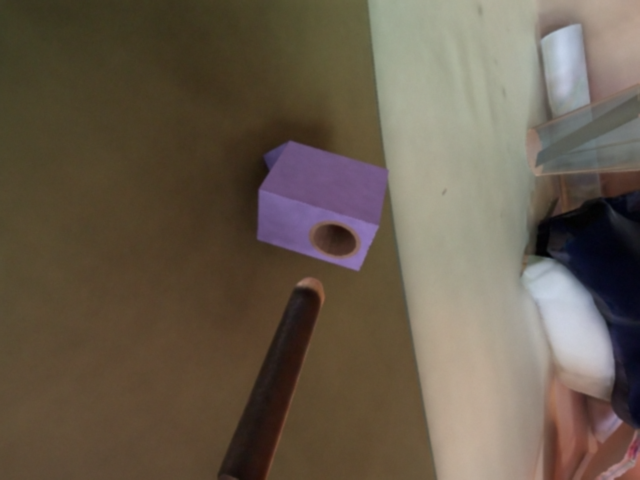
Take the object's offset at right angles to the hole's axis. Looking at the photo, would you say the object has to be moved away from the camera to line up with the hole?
No

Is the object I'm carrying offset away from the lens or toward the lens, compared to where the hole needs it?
It's offset away from the lens.

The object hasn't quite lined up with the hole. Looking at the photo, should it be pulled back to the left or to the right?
It should be pulled back to the right.

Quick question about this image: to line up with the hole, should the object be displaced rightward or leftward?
It should be displaced rightward.

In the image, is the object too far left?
Yes
